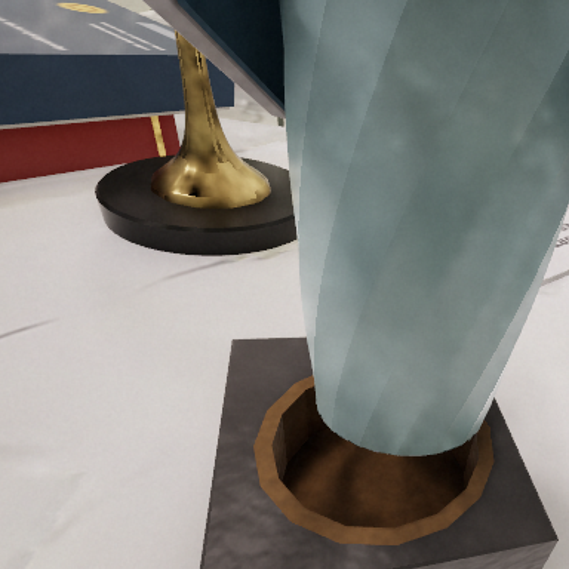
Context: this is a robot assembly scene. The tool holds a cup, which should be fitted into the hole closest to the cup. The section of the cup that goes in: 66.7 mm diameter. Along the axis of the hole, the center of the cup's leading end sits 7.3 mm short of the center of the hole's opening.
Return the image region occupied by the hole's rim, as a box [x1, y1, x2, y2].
[271, 369, 478, 528]
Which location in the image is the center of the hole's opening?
(380, 436)
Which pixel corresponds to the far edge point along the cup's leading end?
(405, 361)
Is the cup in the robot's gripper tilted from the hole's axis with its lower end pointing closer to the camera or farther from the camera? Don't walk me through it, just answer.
Closer
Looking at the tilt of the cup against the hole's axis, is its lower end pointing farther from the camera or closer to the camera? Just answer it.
Closer
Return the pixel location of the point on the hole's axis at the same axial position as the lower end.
(382, 421)
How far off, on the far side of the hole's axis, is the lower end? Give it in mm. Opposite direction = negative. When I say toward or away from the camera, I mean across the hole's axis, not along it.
11
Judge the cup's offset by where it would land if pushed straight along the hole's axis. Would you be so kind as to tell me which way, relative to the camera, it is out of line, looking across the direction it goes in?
Away from the camera
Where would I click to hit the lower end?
(402, 401)
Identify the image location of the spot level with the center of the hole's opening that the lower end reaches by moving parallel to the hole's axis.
(400, 415)
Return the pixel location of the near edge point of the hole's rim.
(368, 529)
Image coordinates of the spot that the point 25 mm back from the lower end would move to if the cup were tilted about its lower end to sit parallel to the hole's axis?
(409, 346)
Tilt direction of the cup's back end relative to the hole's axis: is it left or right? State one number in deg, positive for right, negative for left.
1
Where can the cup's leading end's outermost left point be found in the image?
(317, 392)
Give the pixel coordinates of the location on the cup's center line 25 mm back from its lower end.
(411, 338)
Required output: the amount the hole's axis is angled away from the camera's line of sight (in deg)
41
